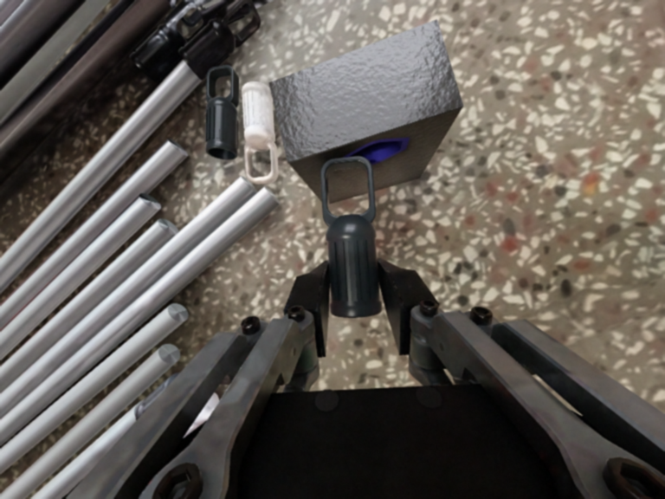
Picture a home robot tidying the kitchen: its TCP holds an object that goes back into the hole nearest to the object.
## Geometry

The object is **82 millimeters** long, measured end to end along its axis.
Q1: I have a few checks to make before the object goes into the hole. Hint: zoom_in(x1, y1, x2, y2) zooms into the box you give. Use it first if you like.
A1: zoom_in(260, 60, 530, 330)
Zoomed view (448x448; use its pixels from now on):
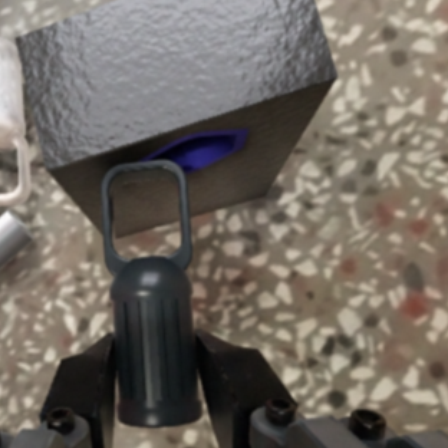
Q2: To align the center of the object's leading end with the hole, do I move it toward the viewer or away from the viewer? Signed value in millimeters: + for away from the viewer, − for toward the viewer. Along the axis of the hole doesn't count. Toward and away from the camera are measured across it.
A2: 10
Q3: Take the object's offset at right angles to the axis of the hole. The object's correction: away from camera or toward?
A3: Away from the camera.
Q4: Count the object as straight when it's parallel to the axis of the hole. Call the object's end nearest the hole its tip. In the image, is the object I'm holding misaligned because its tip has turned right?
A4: Yes
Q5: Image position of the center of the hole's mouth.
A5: [188, 156]
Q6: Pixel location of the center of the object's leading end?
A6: [142, 167]
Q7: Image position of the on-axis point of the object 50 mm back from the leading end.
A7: [152, 318]
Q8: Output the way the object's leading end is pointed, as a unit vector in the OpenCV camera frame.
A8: [-0.07, -1.00, 0.04]
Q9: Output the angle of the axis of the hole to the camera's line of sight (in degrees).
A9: 67 degrees
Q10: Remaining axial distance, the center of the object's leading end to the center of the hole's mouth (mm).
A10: 2 mm
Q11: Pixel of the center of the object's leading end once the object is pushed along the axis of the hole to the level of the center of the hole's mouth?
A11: [140, 159]
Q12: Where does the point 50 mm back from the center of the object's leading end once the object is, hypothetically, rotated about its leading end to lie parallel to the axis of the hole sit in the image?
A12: [179, 313]
